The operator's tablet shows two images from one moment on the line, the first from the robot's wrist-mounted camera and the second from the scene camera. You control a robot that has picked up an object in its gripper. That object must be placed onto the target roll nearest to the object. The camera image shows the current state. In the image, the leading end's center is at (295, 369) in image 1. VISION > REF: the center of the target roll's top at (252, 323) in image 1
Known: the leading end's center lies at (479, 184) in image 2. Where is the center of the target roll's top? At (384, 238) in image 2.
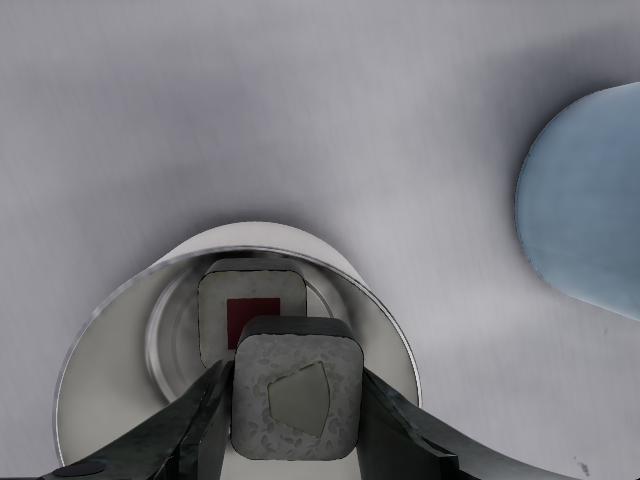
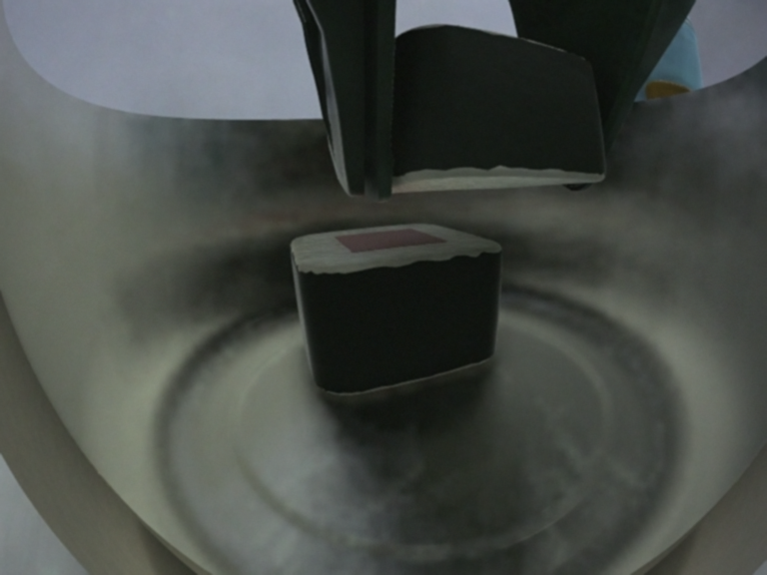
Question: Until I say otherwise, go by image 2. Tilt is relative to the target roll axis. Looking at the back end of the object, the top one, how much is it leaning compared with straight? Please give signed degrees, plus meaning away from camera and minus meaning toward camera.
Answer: +4.5°

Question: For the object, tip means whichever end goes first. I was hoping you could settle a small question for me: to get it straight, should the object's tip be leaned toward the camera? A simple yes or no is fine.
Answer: No

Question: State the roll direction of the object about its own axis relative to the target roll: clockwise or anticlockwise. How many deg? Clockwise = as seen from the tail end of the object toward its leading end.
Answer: Clockwise, 3.7 degrees

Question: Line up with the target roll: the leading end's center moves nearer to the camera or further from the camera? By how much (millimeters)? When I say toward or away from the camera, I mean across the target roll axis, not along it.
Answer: Further, 6 mm

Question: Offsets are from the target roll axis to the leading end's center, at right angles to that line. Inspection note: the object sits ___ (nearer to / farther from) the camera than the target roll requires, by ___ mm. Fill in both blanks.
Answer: Nearer to, 6 mm

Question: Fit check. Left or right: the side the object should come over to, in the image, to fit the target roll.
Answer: Left
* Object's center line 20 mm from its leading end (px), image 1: (297, 394)
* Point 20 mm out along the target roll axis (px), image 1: (249, 344)
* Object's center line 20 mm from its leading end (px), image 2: (469, 91)
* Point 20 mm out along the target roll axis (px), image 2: (379, 149)
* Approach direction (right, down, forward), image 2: [0.05, 0.95, 0.31]
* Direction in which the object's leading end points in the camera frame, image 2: [0.09, 0.97, 0.23]
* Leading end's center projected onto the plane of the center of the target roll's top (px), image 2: (479, 241)
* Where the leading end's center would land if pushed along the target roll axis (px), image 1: (294, 355)

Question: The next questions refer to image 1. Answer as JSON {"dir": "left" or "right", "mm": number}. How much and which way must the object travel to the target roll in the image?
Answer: {"dir": "left", "mm": 17}

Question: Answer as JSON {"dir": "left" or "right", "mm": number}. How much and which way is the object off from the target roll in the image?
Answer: {"dir": "right", "mm": 17}

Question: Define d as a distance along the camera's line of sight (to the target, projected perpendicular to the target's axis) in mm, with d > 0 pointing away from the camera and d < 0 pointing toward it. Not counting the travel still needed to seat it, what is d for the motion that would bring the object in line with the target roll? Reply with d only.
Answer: -14
